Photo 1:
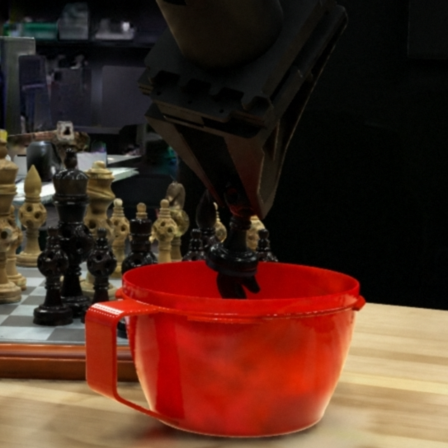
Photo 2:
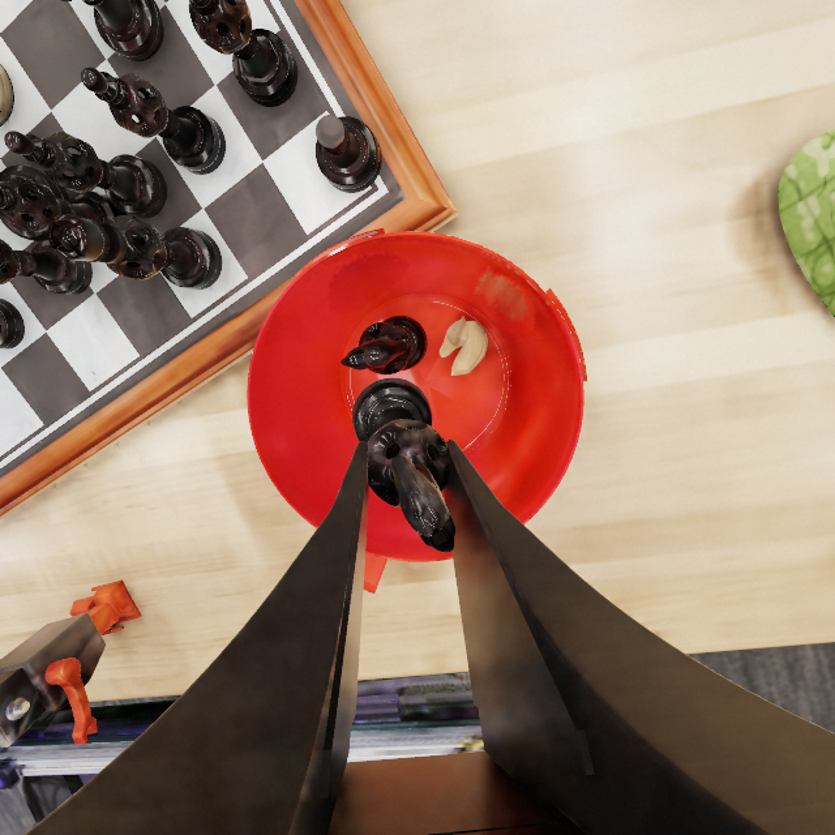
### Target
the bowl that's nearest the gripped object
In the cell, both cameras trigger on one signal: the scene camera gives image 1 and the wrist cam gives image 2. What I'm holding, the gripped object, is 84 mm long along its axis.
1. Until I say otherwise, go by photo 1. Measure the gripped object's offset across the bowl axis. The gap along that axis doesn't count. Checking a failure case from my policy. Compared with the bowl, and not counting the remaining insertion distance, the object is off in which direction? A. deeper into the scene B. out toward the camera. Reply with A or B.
A
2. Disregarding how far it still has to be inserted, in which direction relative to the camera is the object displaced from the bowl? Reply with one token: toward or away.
away
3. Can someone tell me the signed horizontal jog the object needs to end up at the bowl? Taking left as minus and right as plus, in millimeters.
+6.0 mm
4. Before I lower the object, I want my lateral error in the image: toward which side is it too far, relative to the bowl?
The left.
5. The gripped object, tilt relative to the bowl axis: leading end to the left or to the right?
left
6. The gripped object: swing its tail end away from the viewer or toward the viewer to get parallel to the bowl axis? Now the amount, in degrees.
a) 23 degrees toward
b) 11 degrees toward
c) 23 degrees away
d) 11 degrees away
d
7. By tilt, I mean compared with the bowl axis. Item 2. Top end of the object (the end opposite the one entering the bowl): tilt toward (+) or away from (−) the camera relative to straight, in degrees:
11°
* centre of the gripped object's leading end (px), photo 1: (231, 267)
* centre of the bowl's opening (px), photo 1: (241, 278)
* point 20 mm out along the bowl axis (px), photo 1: (242, 244)
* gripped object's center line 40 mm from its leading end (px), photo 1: (244, 203)
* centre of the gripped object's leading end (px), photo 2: (391, 416)
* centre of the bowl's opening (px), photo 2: (409, 410)
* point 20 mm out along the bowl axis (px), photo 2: (403, 422)
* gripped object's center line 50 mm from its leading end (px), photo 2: (407, 468)
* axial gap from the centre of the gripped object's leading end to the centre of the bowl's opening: 6.2 mm
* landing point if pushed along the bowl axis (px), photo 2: (394, 412)
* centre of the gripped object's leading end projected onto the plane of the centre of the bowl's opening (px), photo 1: (231, 277)
